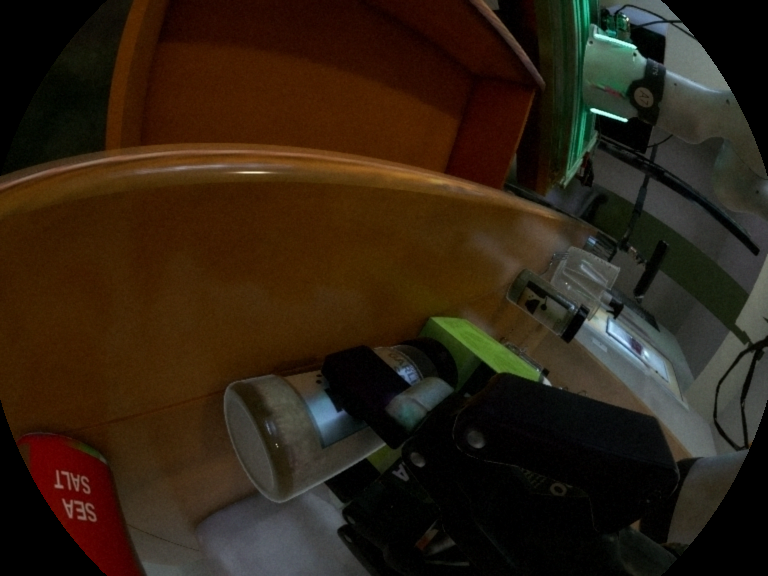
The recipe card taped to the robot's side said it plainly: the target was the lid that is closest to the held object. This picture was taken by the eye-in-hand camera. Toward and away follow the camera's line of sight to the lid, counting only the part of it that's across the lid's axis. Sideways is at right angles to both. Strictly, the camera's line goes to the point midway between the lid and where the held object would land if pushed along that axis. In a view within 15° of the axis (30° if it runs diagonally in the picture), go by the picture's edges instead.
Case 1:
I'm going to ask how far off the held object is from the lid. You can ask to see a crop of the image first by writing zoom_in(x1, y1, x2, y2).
zoom_in(190, 236, 530, 576)
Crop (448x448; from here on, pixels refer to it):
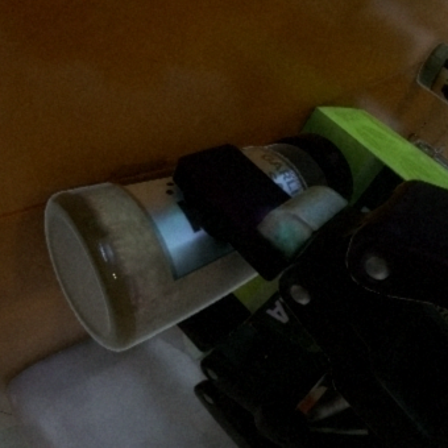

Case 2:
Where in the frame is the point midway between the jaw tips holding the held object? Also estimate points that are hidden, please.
(177, 211)

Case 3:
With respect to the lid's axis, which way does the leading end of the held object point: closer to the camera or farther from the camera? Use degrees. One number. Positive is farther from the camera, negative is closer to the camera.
6.0

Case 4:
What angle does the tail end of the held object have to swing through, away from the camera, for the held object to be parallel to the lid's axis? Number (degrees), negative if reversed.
6.0

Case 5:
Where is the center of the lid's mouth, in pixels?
(296, 185)

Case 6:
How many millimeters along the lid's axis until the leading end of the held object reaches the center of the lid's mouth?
16.6 mm

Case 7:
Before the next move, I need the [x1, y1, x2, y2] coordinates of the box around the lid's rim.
[262, 140, 336, 228]

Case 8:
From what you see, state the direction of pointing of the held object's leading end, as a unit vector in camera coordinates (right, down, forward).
[0.63, -0.02, 0.77]

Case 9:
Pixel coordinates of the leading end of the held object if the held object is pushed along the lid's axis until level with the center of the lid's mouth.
(310, 179)

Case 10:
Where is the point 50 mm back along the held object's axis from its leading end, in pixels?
(191, 234)

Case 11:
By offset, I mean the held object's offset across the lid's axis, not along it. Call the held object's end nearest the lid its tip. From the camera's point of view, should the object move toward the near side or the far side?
Toward the far side.

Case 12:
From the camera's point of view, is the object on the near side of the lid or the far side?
The near side.

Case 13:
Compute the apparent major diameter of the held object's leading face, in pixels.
96 px

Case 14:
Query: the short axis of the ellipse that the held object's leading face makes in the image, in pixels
76 px
